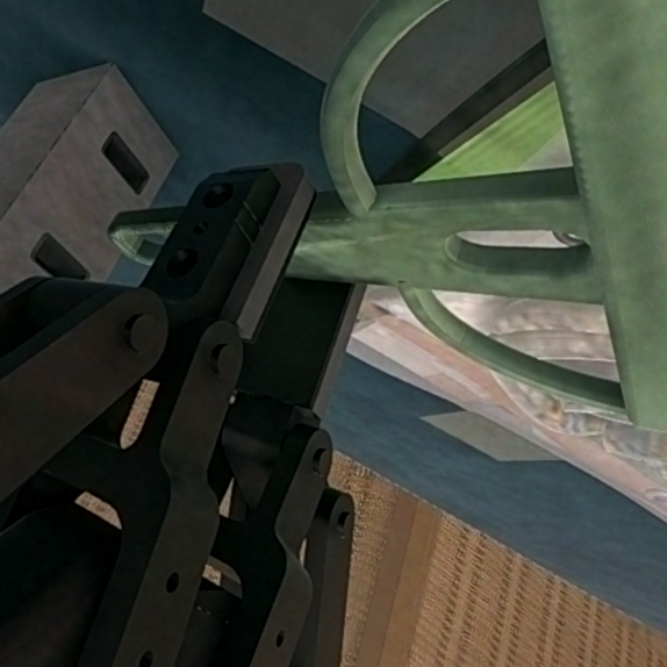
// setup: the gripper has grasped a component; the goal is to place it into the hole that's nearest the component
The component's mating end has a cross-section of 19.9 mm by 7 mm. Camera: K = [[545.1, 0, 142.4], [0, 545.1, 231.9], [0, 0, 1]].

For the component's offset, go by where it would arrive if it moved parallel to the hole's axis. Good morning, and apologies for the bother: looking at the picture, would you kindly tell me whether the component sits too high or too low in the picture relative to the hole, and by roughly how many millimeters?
Too high, by 11 mm
